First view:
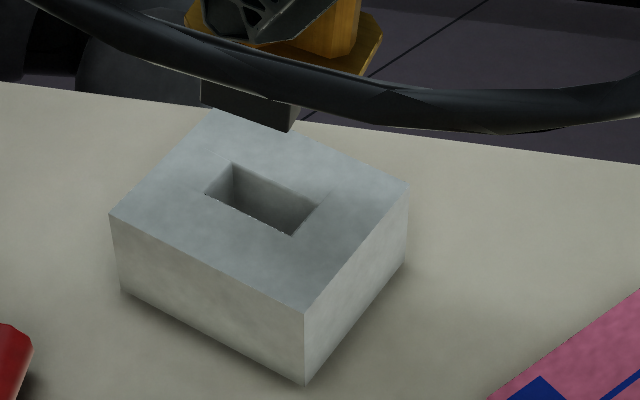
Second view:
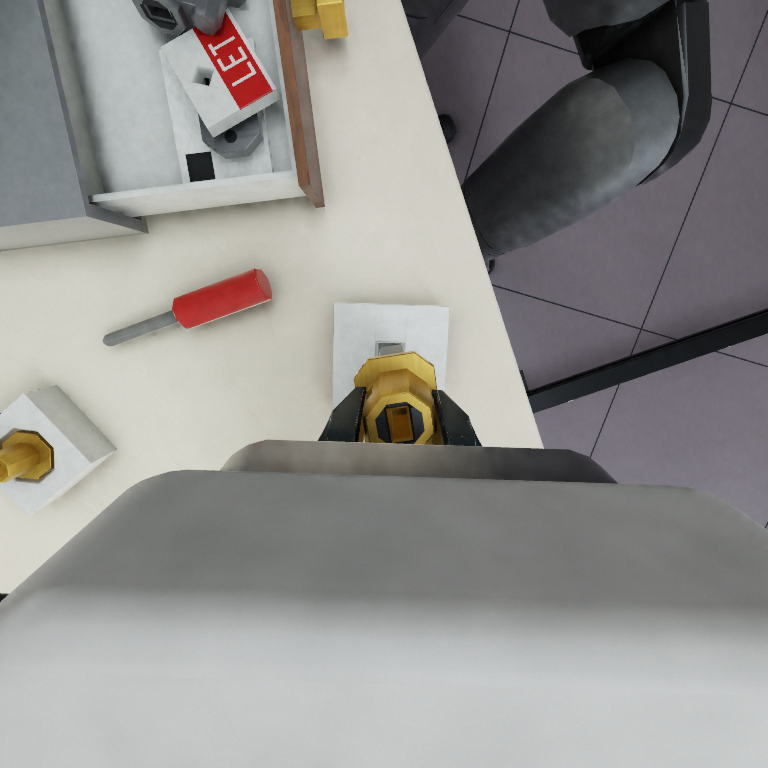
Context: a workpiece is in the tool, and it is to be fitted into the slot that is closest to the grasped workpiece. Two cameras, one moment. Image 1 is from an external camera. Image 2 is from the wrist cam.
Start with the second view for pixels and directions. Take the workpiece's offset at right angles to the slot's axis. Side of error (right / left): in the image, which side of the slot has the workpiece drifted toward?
Right

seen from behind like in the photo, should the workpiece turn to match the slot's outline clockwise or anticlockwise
clockwise

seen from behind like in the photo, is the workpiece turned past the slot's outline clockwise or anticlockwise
anticlockwise

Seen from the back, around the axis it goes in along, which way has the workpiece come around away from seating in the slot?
Counterclockwise

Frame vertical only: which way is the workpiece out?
Toward the top

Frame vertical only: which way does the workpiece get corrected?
Toward the bottom

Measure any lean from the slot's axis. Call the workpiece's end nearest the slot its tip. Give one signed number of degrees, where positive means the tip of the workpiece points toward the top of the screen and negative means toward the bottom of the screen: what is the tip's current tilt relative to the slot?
5.2
